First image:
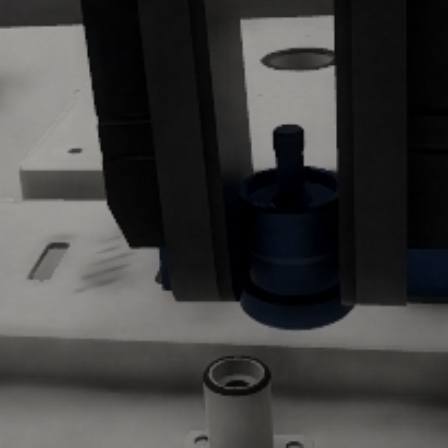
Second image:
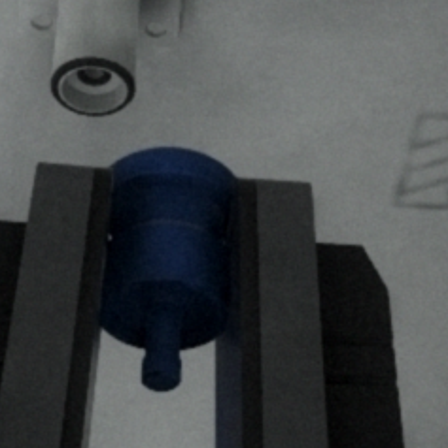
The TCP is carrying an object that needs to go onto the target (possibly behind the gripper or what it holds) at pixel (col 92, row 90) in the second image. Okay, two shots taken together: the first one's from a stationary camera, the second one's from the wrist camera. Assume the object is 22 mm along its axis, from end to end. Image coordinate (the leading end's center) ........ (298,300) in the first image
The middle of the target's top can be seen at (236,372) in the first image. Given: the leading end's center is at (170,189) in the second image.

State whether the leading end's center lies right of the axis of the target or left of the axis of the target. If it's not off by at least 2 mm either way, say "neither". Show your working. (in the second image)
Leading end at (170,189), target at (92,90)
Gap along the axis ≈ 11.2 mm
Pushed straight on, it lands at (172,103)
Its miss has a component of 80.1 px right
Scale that way ≈ 10.03 px/mm
Offset = 80.1 / 10.03 = 8.0 mm
So: Right

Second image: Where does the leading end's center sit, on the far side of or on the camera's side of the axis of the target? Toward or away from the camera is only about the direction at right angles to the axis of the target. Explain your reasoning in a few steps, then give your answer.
The second image: leading end at (170,189), target at (92,90)
The first image: leading end at (298,300), target at (236,372)
Let g be the gap along the axis, d the offset away from the second image's camera, and s the offset to the right in the second image
s ≈ 8.0 mm
In the second image it looks 8.9 mm out along the axis: 0.73 g + 0.68 d - 0.02 s = 8.9
In the first image it looks 7.9 mm out along the axis: 0.83 g - 0.55 d - 0.08 s = 7.9
Solving: g = 11.2 mm, d = 1.3 mm
So: Far side

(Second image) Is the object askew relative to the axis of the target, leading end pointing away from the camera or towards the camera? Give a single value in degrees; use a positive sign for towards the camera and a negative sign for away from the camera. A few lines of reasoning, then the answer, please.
If it were straight, the object would be seen about 51° from end-on
It's seen about 52° from end-on
Its tail end leans 52 - 51 = 1° away from the camera, so its leading end points towards the camera
So: +1
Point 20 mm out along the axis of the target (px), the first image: (227,227)
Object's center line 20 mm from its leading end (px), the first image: (288,142)
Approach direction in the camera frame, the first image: [0.09, 0.93, 0.36]
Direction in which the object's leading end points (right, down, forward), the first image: [0.11, 0.92, 0.37]
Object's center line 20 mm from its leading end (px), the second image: (161,367)
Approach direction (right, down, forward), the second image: [-0.05, -0.76, 0.65]
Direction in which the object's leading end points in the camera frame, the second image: [-0.03, -0.77, 0.63]
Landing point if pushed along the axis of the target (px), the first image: (301,381)
